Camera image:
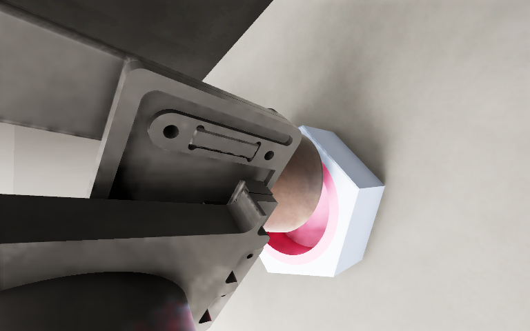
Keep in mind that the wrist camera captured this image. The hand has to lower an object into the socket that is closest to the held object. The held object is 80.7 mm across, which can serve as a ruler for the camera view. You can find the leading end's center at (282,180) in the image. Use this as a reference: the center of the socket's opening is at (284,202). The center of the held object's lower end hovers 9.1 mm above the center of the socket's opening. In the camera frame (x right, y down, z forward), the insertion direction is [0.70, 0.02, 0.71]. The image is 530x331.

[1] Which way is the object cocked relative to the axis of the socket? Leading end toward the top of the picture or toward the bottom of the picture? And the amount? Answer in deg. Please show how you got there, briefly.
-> Leading end at (282,180)
10 mm back along its center line: (273,179)
If it were straight, that would be at (274,180)
The difference has a component of 1.9 px toward the top of the picture
At about 1.28 px/mm, that's 1.9 / 1.28 = 1.5 mm
Its tail end leans asin(1.5 / 10) = 9° that way, so its leading end points toward the bottom of the picture
So: 9° down
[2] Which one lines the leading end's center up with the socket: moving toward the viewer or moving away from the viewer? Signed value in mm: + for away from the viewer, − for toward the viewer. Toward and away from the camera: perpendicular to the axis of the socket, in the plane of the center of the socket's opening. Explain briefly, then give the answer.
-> Leading end at (282,180), socket at (284,202)
Gap along the axis ≈ 9.1 mm
Pushed straight in, it lands at (289,180)
Its miss has a component of 7.9 px toward the viewer
Scale that way ≈ 0.92 px/mm
Offset = 7.9 / 0.92 = 8.6 mm
So: 8.6
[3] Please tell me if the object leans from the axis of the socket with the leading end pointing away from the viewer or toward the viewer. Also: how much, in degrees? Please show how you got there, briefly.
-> Leading end at (282,180)
10 mm back along its center line: (273,179)
If it were straight, that would be at (274,180)
The difference has a component of 0.7 px away from the viewer
At about 0.95 px/mm, that's 0.7 / 0.95 = 0.7 mm
Its tail end leans asin(0.7 / 10) = 4° that way, so its leading end points toward the viewer
So: 4° toward
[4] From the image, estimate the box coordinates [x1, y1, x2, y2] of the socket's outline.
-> [250, 152, 329, 255]
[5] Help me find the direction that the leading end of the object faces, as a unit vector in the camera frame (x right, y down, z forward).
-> [0.76, 0.16, 0.63]
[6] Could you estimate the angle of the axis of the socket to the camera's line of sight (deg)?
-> 41
